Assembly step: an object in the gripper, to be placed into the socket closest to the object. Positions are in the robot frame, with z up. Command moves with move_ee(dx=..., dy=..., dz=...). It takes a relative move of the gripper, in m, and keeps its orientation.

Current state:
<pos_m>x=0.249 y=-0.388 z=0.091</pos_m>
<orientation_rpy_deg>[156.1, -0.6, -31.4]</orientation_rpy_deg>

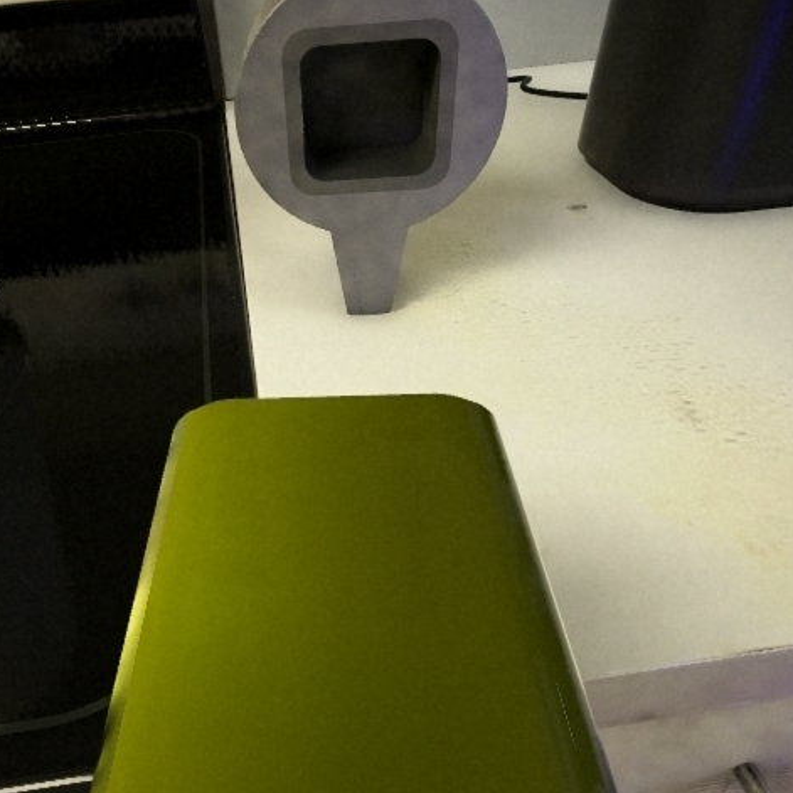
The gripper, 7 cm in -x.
move_ee(dx=-0.070, dy=0.000, dz=0.000)
